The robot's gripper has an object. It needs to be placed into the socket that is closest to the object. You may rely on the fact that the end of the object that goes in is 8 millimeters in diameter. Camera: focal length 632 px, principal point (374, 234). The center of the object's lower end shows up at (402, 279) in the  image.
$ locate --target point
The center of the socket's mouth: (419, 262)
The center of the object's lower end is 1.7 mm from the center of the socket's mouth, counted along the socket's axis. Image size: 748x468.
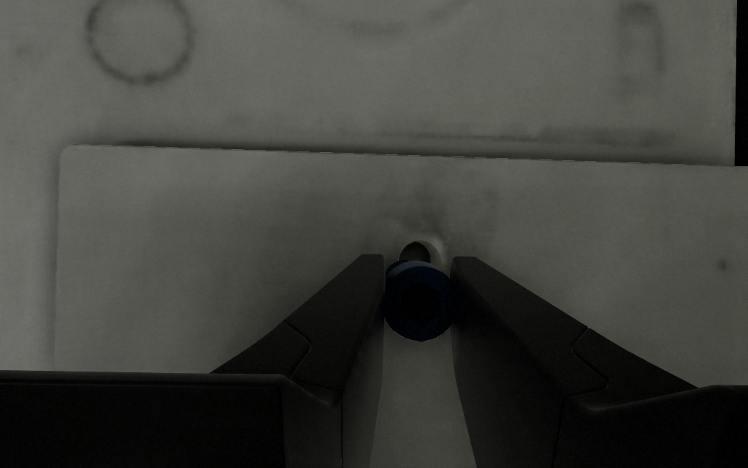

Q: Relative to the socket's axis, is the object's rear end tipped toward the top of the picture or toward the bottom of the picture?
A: down

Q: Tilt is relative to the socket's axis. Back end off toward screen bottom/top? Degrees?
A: Toward screen bottom, 5°

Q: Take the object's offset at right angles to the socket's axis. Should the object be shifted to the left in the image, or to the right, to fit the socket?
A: It should be shifted to the right.

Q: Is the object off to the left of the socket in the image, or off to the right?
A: It's off to the left.

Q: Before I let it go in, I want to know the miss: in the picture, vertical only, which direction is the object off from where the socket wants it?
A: Down

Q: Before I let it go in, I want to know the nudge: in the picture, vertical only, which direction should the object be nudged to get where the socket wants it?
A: Up

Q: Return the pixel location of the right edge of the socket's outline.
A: (440, 262)

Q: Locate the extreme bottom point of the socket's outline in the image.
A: (419, 283)

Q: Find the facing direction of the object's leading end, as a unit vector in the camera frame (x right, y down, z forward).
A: [-0.06, -0.07, 1.00]

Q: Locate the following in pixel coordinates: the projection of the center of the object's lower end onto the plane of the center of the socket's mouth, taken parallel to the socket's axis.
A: (401, 278)
